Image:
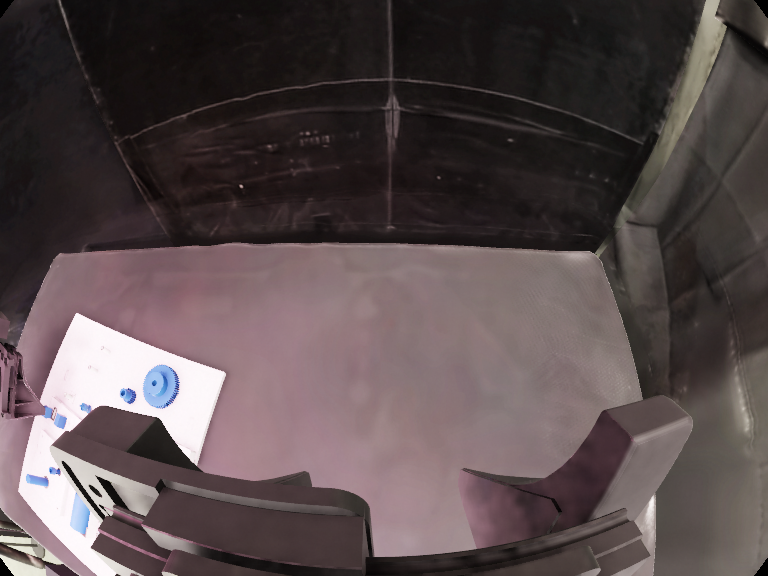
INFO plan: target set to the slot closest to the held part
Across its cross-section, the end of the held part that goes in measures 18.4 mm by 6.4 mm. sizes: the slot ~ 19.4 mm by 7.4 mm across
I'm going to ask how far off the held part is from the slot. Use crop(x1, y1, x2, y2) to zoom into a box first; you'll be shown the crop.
crop(0, 360, 100, 460)
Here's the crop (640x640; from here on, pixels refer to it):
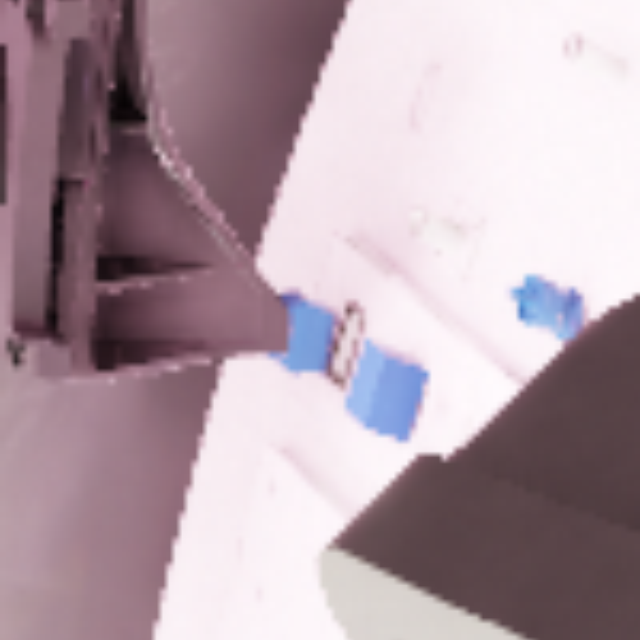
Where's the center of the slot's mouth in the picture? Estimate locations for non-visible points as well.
x=346, y=344
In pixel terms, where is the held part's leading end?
x=327, y=339
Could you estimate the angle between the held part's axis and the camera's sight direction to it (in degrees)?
59°
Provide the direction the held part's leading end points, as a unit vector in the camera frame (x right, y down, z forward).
[0.04, 0.41, 0.91]
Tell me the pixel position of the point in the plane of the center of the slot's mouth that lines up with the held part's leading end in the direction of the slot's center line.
x=336, y=343
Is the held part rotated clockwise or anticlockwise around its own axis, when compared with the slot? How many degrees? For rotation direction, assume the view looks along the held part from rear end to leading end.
Unclear from this view: somewhere between 23° clockwise and 20° anticlockwise. A closer look or another angle would help.
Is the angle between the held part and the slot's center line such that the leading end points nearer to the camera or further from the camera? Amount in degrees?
Can't tell exactly from this view: probably between 25° nearer and 4° further. A closer look or another angle would help.
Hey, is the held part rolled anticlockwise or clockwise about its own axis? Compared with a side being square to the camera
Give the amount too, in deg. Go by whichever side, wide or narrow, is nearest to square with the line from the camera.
Hard to tell from this view: somewhere between 51° clockwise and 8° clockwise. I'd look again from closer, or from another side.
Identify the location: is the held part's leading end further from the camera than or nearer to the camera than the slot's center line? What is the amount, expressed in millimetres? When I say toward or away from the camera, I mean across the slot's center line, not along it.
Hard to tell from this view: probably between 1 mm further and 15 mm further. I'd look again from closer, or from another side.
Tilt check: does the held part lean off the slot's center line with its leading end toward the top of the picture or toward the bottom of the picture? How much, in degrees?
Hard to tell from this view: probably between 18° up and 11° down. I'd look again from closer, or from another side.
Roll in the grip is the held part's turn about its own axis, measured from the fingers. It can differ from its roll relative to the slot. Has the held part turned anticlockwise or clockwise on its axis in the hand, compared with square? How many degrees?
Can't tell exactly from this view: somewhere between 4° clockwise and 39° anticlockwise. A closer look or another angle would help.
